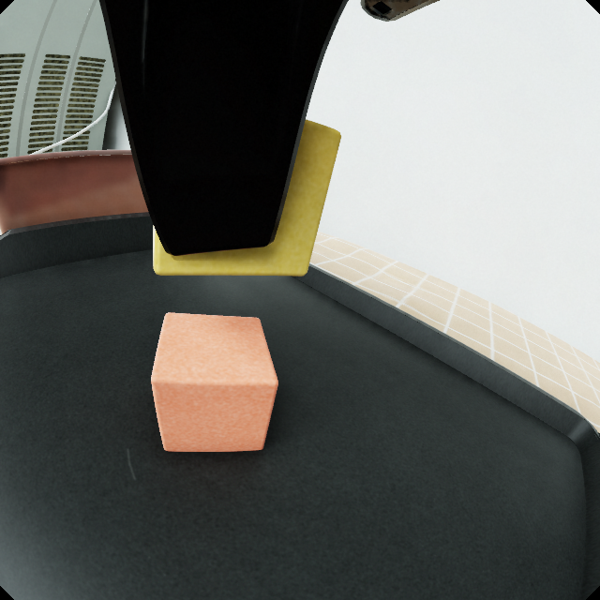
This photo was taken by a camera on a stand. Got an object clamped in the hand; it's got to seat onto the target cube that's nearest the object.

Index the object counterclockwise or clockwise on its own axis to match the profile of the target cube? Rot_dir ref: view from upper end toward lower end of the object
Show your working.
Across its lower end, its midline runs from x=152, y=248 to x=278, y=252
Matched to the target cube, that would run from x=154, y=244 to x=282, y=257
So it's rolled about 12° counterclockwise
Final answer: clockwise

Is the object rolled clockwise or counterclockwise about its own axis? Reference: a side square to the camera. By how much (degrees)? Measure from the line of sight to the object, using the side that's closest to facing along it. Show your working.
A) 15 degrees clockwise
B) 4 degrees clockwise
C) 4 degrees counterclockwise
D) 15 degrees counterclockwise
Across its lower end, its midline runs from x=152, y=248 to x=278, y=252
Square to the camera, that would run from x=155, y=243 to x=283, y=258
So it's rolled about 15° counterclockwise
Final answer: D

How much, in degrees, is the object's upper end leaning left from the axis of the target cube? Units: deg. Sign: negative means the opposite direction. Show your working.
Lower end at x=219, y=250
10 mm back along its center line: x=224, y=212
If it were straight, that would be at x=224, y=212
The difference has a component of 0.7 px right
At about 3.98 px/mm, that's 0.7 / 3.98 = 0.2 mm
Its upper end leans asin(0.2 / 10) = 1° that way, so its lower end points left
Final answer: -1

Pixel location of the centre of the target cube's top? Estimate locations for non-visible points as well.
x=213, y=342

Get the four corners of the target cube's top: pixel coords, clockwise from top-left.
x=165, y=310, x=260, y=315, x=280, y=382, x=149, y=379

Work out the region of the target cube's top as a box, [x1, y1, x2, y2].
[149, 310, 280, 382]

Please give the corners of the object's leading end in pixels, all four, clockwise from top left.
x=152, y=230, x=258, y=235, x=307, y=278, x=153, y=278

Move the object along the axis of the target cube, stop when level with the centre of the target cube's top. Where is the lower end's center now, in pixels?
x=211, y=341
